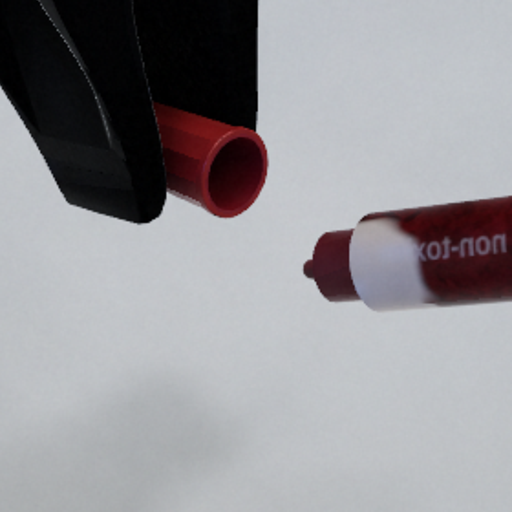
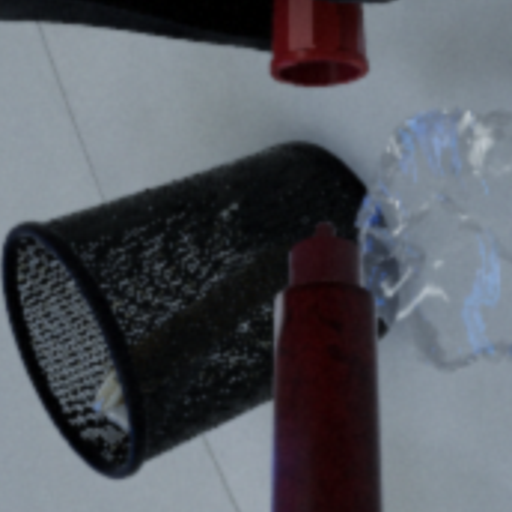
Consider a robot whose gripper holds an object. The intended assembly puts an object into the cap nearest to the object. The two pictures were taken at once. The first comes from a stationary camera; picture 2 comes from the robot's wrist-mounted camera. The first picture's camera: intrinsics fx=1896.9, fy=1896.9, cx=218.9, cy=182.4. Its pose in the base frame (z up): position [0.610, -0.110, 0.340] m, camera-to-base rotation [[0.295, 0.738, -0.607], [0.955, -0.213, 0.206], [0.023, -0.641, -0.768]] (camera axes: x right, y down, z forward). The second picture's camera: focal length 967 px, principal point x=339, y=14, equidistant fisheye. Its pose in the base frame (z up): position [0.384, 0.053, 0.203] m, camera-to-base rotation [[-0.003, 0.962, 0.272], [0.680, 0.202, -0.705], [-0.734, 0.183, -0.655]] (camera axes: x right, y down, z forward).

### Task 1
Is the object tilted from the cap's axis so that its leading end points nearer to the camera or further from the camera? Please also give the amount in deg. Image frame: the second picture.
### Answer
further, 22 degrees
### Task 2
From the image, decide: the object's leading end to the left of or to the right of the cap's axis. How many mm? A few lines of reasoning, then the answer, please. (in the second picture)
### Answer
Leading end at x=325, y=222, cap at x=319, y=73
Gap along the axis ≈ 20.4 mm
Pushed straight in, it lands at x=321, y=91
Its miss has a component of 0.9 px to the right
Scale that way ≈ 6.65 px/mm
Offset = 0.9 / 6.65 = 0.1 mm
Answer: right, 0.1 mm
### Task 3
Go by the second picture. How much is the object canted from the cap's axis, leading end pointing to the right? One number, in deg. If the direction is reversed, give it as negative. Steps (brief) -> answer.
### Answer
Leading end at x=325, y=222
30 mm back along its center line: x=326, y=412
If it were straight, that would be at x=332, y=423
The difference has a component of 5.5 px to the left
At about 7.15 px/mm, that's 5.5 / 7.15 = 0.8 mm
Its rear end leans asin(0.8 / 30) = 2° that way, so its leading end points to the right
Answer: +2
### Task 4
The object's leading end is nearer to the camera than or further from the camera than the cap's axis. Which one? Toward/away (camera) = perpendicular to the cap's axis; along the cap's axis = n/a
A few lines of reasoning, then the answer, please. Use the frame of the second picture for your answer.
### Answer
The second picture: leading end at x=325, y=222, cap at x=319, y=73
The first picture: leading end at x=304, y=270, cap at x=235, y=174
Let g be the gap along the axis, d the offset away from the second picture's camera, and s the offset to the right in the second picture
s ≈ 0.1 mm
In the second picture it looks 22.4 mm out along the axis: 0.96 g + 0.29 d = 22.4
In the first picture it looks 9.7 mm across the axis (down is positive): 1.0 d + 0.1 s = 9.7
Solving: g = 20.4 mm, d = 9.7 mm
Answer: further
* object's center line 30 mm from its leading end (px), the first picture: x=478, y=252
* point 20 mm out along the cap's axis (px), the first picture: x=328, y=208
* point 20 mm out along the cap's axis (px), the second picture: x=324, y=210
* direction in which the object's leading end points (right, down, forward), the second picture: [-0.01, -0.74, 0.68]
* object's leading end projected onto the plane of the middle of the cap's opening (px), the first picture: x=210, y=231
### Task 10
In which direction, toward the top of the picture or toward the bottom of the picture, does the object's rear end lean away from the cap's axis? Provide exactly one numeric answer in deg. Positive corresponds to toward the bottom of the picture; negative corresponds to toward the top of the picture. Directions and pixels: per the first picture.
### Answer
-22
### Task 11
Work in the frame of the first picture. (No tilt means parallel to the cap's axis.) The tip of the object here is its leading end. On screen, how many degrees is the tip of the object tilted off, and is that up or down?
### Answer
22°, down
